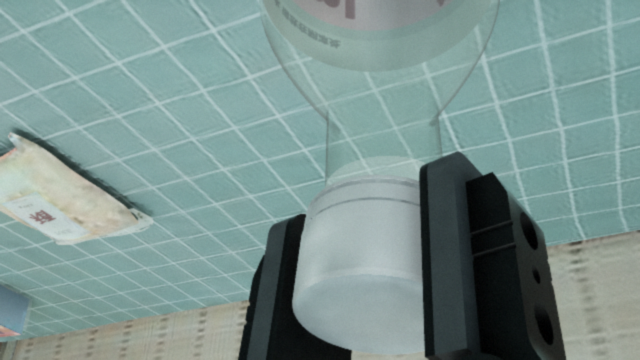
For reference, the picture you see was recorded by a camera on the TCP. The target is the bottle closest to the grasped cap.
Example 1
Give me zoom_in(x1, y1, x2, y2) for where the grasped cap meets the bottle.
zoom_in(280, 20, 620, 360)
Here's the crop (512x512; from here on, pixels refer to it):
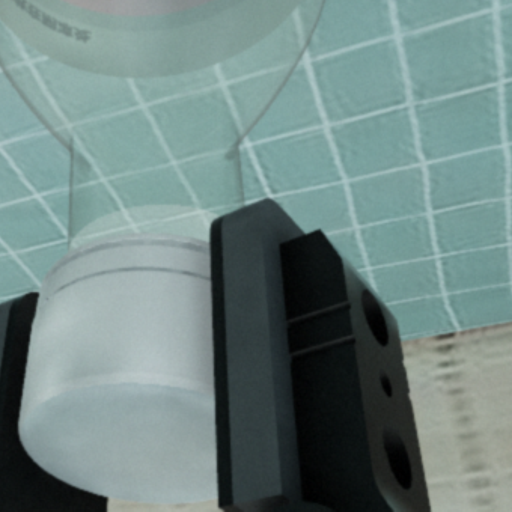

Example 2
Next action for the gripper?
Swing the grasped cap's rear end 4° right and 6° away from the camera, pivoting on its leading end. Move the grasped cap 0.6 mm right and 5.7 mm away from the camera. Then slide it straight on.

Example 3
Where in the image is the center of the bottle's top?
(157, 257)

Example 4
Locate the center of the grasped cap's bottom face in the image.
(155, 307)

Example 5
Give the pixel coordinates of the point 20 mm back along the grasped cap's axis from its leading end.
(146, 444)

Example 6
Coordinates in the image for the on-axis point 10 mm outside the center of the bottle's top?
(160, 318)

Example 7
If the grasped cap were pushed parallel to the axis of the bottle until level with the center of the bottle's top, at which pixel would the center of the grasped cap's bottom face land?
(152, 235)

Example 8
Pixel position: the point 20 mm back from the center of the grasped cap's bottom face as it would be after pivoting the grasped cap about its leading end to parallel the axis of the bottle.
(160, 453)

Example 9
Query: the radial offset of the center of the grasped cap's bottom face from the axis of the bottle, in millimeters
5.8 mm
